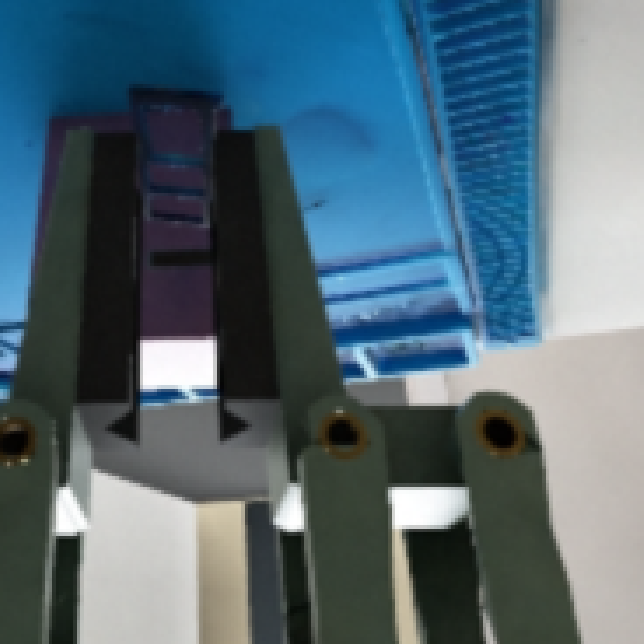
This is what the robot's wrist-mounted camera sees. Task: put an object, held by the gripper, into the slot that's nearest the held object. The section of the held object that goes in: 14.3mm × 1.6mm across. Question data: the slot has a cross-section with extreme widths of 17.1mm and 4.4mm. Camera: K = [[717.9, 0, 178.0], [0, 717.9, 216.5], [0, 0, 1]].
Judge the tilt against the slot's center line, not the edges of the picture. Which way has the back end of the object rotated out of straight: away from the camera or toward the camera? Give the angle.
Away from the camera, 4°

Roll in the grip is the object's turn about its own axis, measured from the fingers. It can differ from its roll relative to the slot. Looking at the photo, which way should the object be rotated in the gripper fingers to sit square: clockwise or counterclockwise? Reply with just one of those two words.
counterclockwise

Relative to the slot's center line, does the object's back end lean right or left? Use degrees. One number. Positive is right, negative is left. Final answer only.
+3

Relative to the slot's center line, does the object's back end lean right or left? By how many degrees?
Right, 3°

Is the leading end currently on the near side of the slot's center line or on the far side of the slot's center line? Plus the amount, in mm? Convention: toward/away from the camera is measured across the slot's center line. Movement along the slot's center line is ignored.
Near side, 6.9 mm

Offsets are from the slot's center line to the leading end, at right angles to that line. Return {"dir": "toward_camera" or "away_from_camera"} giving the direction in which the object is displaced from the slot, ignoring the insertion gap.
{"dir": "toward_camera"}
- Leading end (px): [178, 220]
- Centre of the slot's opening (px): [185, 257]
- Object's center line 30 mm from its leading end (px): [170, 122]
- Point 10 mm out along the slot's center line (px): [182, 238]
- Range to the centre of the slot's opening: 17.9 cm
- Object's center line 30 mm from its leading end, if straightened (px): [162, 132]
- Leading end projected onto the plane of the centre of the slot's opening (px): [190, 282]
